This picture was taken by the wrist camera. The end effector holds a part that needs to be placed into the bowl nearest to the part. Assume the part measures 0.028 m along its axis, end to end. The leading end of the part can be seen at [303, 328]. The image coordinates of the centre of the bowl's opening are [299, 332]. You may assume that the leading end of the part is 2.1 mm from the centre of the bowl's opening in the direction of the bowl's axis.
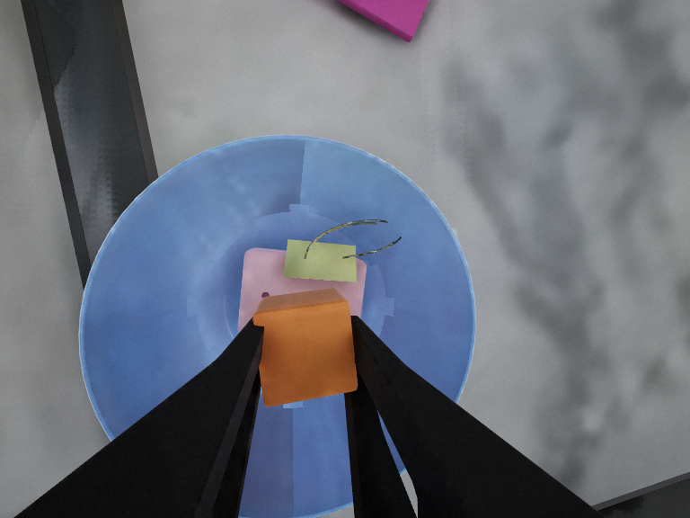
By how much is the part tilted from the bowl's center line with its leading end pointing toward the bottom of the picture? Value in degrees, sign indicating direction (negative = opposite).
-1

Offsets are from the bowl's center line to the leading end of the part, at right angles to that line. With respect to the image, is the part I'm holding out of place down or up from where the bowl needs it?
up

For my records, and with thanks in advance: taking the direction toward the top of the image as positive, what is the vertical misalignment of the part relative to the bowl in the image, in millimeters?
+2.1 mm

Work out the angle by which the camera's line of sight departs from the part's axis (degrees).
16°

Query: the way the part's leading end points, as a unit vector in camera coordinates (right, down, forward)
[-0.17, -0.05, 0.98]

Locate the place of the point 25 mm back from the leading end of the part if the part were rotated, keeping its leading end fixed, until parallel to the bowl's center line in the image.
[307, 349]

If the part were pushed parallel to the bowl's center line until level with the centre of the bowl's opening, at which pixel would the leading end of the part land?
[303, 326]
